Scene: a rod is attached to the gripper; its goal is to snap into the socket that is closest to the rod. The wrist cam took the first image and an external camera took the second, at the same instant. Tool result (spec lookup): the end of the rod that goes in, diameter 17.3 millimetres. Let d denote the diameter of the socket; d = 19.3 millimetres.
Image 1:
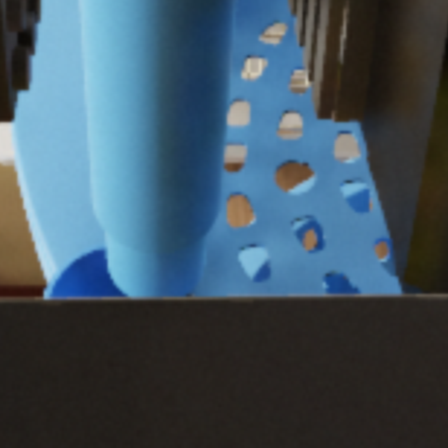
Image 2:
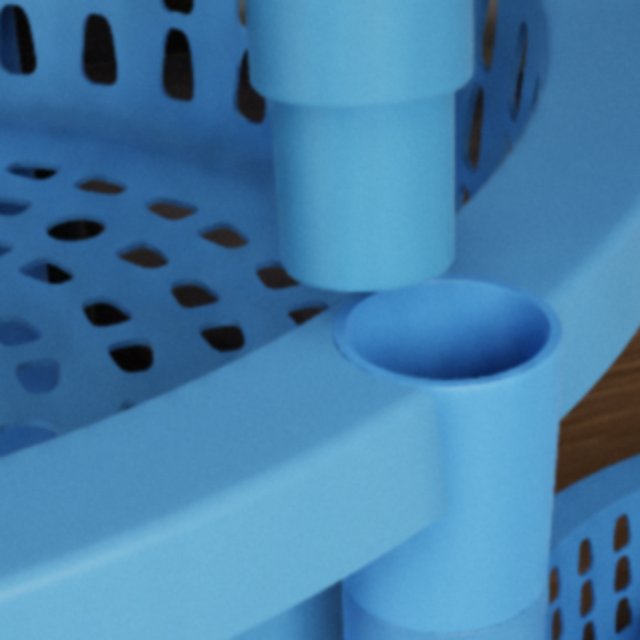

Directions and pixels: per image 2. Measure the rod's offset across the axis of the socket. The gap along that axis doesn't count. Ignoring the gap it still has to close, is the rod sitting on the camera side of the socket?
No
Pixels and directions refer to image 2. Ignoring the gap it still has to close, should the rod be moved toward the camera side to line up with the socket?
Yes
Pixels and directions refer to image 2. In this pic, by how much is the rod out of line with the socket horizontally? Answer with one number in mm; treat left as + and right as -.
+7.7 mm
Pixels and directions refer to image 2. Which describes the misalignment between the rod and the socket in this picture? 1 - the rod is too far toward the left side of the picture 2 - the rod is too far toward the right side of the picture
1
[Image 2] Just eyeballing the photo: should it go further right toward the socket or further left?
It should go further right.
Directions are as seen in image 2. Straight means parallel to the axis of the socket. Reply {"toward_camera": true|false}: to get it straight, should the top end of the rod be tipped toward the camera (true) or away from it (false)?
{"toward_camera": true}
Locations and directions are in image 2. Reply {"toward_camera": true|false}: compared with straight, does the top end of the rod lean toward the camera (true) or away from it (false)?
{"toward_camera": false}
